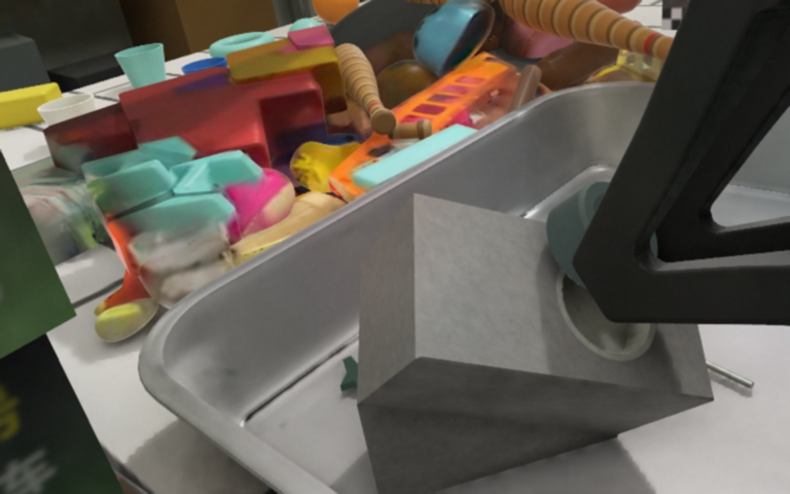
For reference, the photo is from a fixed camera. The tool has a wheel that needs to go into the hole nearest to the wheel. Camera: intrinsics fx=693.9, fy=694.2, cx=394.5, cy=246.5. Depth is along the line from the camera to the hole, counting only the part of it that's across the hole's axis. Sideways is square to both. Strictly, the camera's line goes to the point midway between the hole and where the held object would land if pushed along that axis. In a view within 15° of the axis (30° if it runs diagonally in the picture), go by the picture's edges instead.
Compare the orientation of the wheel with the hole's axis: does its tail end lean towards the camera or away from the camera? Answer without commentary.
Away
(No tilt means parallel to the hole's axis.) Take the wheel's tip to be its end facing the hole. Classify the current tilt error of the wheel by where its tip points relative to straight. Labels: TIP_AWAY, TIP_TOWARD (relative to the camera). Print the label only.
TIP_TOWARD
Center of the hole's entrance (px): [607, 303]
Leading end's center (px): [582, 248]
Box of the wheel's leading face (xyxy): [543, 204, 620, 294]
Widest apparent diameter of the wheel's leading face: 102 px
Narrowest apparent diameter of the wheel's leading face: 60 px
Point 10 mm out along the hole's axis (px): [638, 284]
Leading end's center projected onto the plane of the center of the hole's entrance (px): [575, 254]
